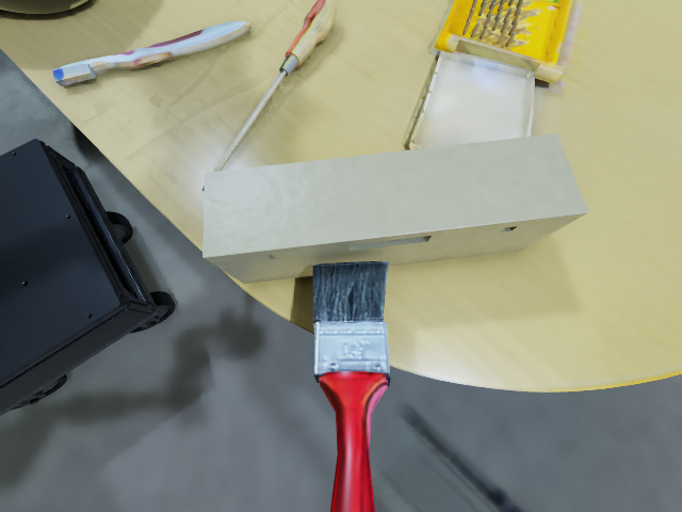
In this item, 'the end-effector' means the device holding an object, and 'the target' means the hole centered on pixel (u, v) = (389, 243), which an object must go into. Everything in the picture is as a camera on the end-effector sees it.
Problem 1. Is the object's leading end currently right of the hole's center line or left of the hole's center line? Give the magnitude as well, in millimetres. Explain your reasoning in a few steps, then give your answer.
Leading end at (350, 266), hole at (389, 243)
Gap along the axis ≈ 7.6 mm
Pushed straight in, it lands at (349, 255)
Its miss has a component of 41.6 px left
Scale that way ≈ 1.6 px/mm
Offset = 41.6 / 1.6 = 26.0 mm
=> left, 26.0 mm
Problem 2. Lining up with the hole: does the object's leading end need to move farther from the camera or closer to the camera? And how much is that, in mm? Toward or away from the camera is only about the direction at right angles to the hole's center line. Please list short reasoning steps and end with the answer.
Leading end at (350, 266), hole at (389, 243)
Gap along the axis ≈ 7.6 mm
Pushed straight in, it lands at (349, 255)
Its miss has a component of 5.7 px farther from the camera
Scale that way ≈ 0.49 px/mm
Offset = 5.7 / 0.49 = 11.6 mm
=> closer, 11.6 mm
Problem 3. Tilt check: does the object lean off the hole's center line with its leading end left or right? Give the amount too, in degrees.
right, 4°
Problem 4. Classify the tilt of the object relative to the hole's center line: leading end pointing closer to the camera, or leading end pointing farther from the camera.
farther
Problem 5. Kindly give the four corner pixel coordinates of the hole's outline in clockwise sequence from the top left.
(349, 245), (432, 235), (427, 241), (349, 250)
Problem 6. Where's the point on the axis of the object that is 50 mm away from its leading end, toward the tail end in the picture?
(352, 340)
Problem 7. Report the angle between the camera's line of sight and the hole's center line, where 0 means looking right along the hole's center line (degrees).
71°
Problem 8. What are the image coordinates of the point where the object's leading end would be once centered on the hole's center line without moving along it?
(391, 255)
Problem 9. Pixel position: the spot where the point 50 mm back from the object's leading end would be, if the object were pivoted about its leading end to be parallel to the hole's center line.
(361, 347)
